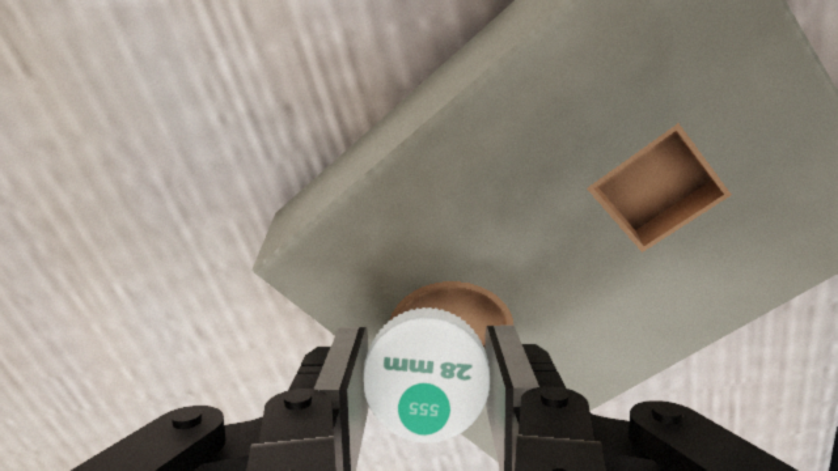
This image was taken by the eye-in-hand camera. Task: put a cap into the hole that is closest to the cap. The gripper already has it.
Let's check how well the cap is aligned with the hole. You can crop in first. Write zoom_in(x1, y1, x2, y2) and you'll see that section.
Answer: zoom_in(280, 211, 540, 471)
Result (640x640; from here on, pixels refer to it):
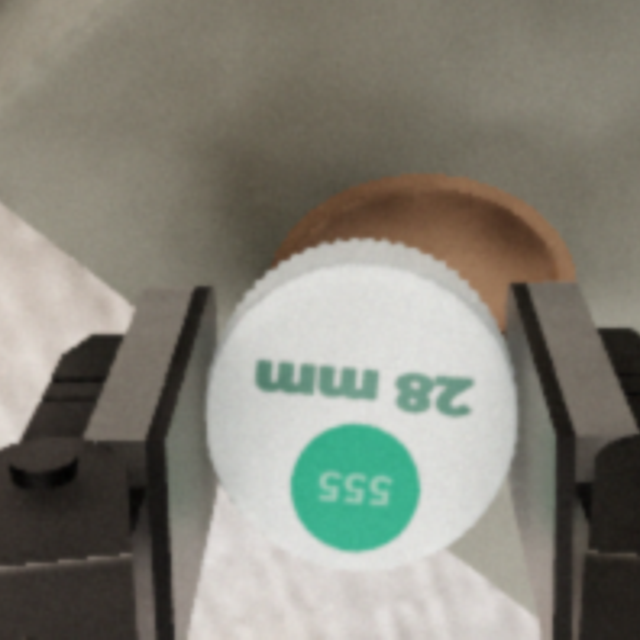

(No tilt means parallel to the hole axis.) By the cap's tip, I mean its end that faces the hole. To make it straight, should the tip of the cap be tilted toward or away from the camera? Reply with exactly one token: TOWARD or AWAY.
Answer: TOWARD

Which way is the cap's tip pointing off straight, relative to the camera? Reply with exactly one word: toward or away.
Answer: away

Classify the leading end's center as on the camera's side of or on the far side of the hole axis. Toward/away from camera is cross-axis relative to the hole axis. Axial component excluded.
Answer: camera's side

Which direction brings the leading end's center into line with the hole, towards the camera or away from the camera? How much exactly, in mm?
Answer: away, 2.7 mm

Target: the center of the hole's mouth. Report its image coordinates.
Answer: (421, 299)

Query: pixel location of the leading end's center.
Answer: (362, 385)

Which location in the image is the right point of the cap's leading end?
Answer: (511, 382)

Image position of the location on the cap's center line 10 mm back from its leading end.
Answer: (361, 406)

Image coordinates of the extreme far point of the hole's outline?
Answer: (422, 400)

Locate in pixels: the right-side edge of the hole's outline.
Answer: (561, 296)

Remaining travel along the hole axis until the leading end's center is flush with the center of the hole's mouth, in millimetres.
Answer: 16.5 mm

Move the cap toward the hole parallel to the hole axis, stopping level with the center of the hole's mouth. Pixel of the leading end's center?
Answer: (362, 282)
